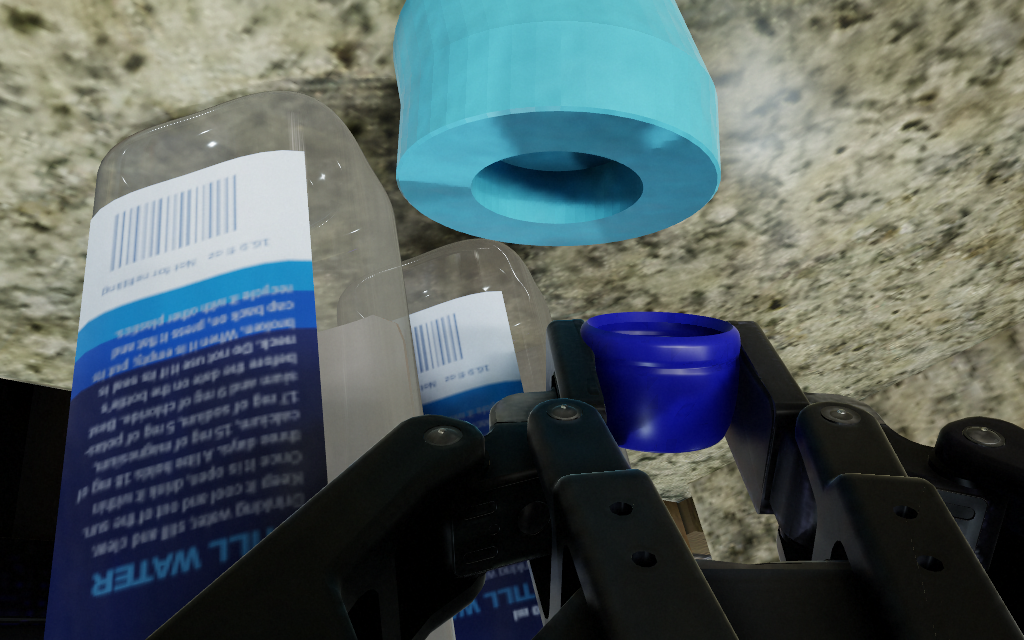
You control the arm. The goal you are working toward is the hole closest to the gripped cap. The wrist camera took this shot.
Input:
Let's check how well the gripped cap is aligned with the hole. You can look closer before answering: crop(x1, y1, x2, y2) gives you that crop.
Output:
crop(360, 0, 970, 610)
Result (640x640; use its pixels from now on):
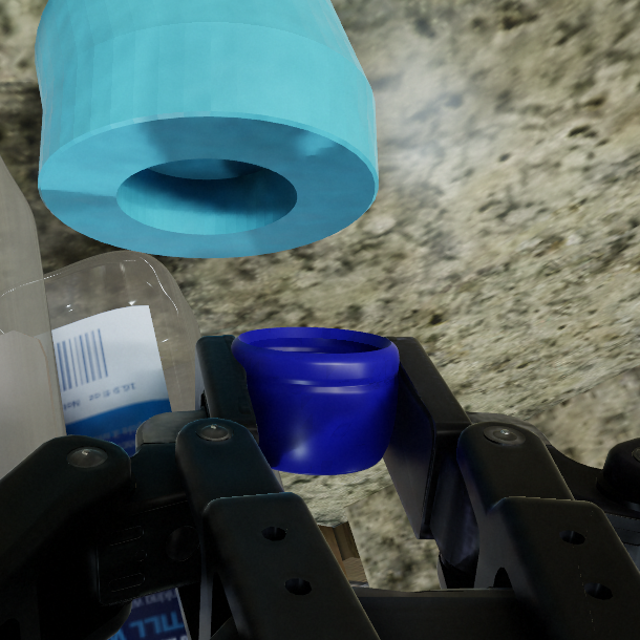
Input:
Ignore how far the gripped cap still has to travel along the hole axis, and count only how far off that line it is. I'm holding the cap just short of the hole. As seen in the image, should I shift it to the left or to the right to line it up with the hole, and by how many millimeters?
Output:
To the left, 20.6 mm
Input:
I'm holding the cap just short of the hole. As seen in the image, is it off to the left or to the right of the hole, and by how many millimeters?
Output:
To the right, 20.6 mm
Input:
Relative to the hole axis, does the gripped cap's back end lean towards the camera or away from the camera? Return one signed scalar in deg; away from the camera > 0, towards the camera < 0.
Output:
+25.0
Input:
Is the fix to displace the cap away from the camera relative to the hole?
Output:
Yes
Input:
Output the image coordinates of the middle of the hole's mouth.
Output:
(206, 200)
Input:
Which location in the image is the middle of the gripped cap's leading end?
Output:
(313, 339)
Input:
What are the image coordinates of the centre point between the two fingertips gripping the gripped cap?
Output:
(301, 381)
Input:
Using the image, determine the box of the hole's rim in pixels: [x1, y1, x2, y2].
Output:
[116, 158, 297, 234]
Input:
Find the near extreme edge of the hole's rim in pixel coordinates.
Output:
(200, 158)
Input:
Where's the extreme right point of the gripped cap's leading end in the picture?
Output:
(397, 341)
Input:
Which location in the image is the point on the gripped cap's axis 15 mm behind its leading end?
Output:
(310, 417)
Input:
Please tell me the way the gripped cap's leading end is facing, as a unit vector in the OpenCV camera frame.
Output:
[0.01, -0.99, -0.17]
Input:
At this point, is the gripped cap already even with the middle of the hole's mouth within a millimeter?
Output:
no
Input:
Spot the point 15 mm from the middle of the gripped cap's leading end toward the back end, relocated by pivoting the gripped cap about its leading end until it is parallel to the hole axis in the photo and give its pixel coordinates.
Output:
(315, 419)
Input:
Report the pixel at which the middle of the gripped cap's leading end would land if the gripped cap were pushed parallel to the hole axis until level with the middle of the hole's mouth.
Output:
(310, 186)
